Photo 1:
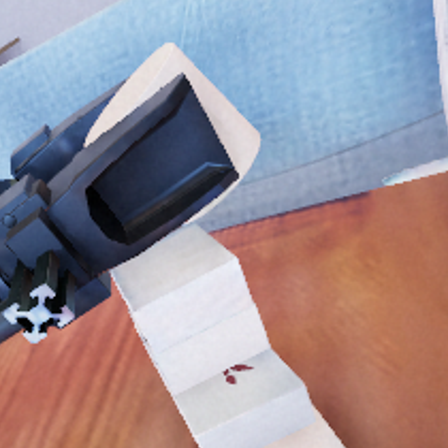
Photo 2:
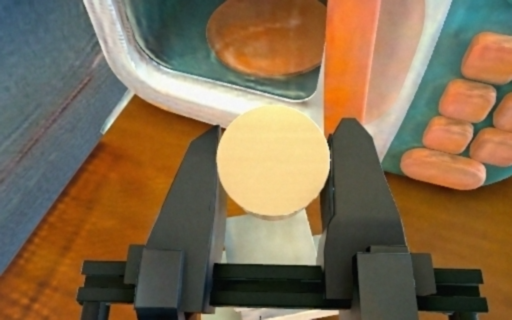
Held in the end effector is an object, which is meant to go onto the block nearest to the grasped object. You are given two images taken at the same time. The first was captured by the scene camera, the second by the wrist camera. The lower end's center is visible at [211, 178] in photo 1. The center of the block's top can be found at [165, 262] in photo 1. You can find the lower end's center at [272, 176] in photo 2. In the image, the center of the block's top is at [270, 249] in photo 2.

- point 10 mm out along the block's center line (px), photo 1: [152, 233]
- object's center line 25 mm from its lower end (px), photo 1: [140, 110]
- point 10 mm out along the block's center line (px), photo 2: [270, 237]
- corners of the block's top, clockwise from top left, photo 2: [220, 217], [304, 204], [325, 284], [231, 301]
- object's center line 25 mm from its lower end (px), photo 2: [272, 162]
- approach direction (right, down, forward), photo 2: [0.02, 0.56, 0.83]
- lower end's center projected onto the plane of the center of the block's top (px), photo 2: [272, 201]
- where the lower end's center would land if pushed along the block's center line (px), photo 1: [231, 236]
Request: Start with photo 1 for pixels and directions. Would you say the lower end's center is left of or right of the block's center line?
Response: right
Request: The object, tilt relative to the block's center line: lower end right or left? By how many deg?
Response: right, 23°
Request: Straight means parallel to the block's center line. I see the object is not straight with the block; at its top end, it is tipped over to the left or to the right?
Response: It is tipped to the left.
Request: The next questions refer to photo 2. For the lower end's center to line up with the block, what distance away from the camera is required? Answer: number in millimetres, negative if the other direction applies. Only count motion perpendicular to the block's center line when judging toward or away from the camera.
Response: -18.6
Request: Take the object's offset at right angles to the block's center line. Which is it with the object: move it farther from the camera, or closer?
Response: Move it closer to the camera, 18.6 mm.
